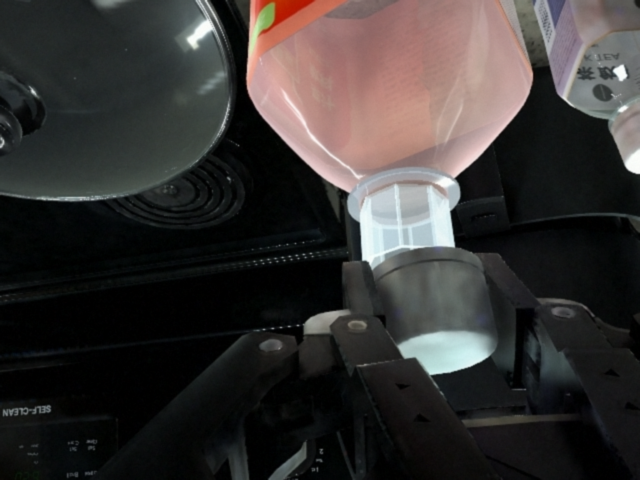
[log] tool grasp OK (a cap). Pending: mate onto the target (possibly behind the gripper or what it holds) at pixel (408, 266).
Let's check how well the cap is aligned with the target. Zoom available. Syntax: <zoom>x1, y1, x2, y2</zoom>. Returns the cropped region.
<zoom>320, 160, 560, 400</zoom>
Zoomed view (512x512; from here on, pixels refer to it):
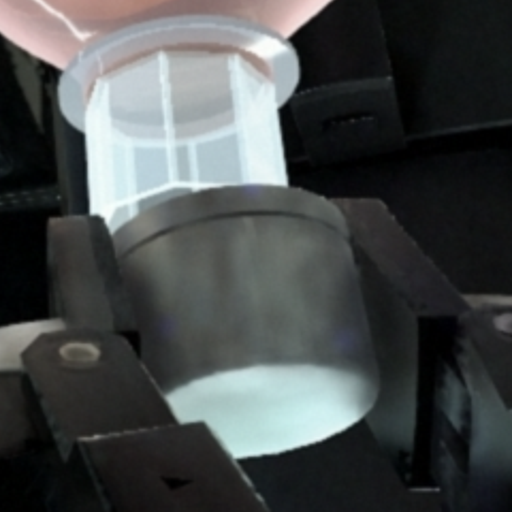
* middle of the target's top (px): [188, 227]
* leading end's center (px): [221, 247]
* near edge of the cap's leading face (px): [214, 180]
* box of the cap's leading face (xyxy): [100, 178, 345, 305]
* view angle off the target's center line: 64 degrees
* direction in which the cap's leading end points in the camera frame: [-0.07, -0.82, 0.57]
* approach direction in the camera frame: [-0.02, -0.88, 0.48]
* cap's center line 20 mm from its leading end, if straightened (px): [238, 395]
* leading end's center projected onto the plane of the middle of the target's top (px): [218, 218]
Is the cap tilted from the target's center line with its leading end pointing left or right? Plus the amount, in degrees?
left, 4 degrees
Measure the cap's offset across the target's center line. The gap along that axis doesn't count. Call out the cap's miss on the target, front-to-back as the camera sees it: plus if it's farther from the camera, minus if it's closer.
-2 mm
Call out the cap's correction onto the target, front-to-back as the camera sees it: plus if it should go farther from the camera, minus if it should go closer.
+2 mm
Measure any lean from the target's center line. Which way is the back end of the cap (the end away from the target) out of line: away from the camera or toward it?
Toward it
